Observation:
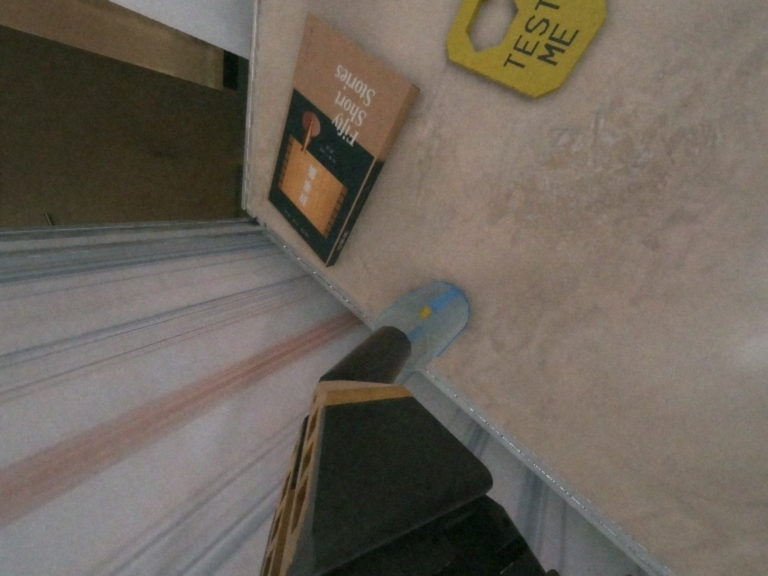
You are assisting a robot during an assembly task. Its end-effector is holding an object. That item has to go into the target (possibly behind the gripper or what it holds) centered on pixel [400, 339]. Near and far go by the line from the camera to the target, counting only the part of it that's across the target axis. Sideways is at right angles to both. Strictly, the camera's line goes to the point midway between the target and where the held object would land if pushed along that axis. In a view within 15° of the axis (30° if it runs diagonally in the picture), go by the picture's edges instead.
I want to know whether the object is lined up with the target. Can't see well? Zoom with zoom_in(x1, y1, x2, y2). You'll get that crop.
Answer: zoom_in(320, 260, 470, 410)
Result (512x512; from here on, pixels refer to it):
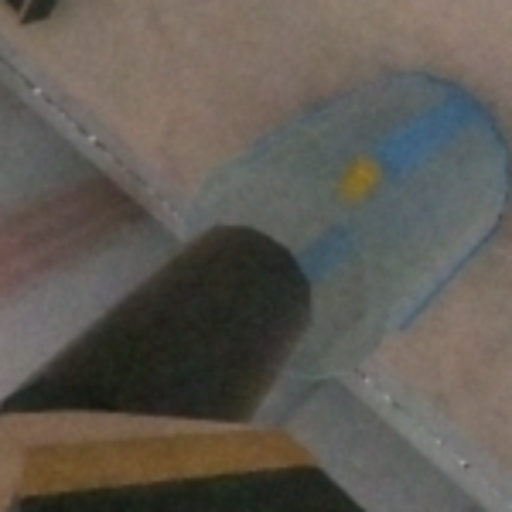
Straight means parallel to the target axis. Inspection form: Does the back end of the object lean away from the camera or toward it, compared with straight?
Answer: The back end leans 14° toward the camera.
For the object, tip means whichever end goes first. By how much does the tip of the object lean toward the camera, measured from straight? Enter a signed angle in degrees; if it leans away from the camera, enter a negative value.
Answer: -14°
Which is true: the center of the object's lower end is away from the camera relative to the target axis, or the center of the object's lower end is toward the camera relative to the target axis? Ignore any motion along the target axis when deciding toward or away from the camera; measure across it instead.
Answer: away
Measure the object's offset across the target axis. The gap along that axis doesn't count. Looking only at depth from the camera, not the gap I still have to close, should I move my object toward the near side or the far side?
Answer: Toward the near side.
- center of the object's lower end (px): (240, 295)
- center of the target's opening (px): (274, 273)
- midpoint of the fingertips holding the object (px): (16, 475)
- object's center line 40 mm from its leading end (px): (160, 388)
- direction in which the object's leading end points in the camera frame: [0.37, -0.20, 0.91]
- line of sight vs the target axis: 43°
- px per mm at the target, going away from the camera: 3.4
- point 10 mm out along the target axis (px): (247, 292)
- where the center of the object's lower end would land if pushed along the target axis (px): (254, 285)
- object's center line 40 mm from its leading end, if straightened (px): (114, 390)
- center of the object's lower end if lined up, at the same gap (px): (260, 283)
